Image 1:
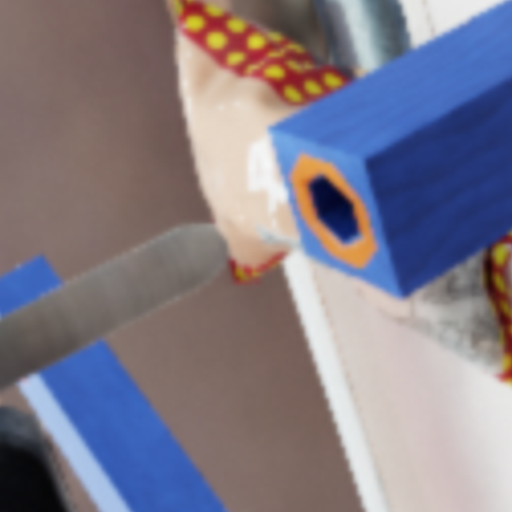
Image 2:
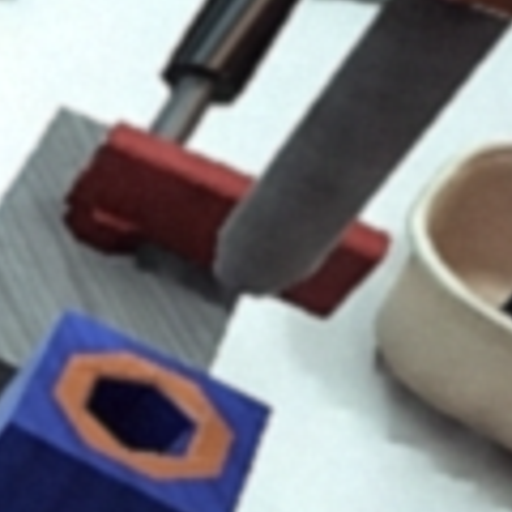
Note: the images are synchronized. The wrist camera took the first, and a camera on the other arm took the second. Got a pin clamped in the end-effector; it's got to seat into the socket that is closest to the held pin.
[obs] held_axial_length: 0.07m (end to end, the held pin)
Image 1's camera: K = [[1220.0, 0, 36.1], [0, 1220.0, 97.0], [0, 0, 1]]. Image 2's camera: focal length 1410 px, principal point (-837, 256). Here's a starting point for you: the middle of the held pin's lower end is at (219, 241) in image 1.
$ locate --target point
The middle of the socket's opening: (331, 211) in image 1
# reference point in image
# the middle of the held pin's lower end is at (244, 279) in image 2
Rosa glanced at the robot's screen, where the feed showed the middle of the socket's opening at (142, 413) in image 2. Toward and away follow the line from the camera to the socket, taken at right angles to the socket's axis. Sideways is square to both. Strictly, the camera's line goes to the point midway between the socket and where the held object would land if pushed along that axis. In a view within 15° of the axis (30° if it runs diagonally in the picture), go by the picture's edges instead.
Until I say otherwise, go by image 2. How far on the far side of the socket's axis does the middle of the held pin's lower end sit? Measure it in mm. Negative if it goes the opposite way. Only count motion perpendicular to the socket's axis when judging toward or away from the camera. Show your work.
Image 2: leading end at (244, 279), socket at (142, 413)
Image 1: leading end at (219, 241), socket at (331, 211)
Let g be the gap along the axis, d the offset away from image 2's camera, and s the offset to the right in image 2
s ≈ -1.2 mm
In image 2 it looks 19.5 mm out along the axis: 0.77 g + 0.64 d = 19.5
In image 1 it looks 17.6 mm out along the axis: 0.89 g - 0.3 d - 0.35 s = 17.6
Solving: g = 21.0 mm, d = 5.2 mm
=> 5.2
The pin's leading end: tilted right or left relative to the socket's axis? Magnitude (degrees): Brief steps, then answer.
Leading end at (244, 279)
30 mm back along its center line: (396, 80)
If it were straight, that would be at (411, 87)
The difference has a component of 17.1 px left
At about 11.42 px/mm, that's 17.1 / 11.42 = 1.5 mm
Its back end leans asin(1.5 / 30) = 3° that way, so its leading end points right
=> Right, 3°
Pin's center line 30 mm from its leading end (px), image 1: (56, 325)
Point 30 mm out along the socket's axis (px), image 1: (184, 295)
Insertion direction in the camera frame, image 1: [0.85, -0.42, 0.31]
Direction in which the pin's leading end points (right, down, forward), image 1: [0.88, -0.40, 0.27]
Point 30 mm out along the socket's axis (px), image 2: (282, 253)
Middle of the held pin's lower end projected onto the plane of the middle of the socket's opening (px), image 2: (149, 387)
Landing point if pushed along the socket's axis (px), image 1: (322, 183)
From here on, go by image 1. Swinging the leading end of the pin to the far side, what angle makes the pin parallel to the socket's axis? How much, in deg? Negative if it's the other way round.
2
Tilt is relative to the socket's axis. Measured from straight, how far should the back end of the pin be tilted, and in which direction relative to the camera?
2°, toward the camera
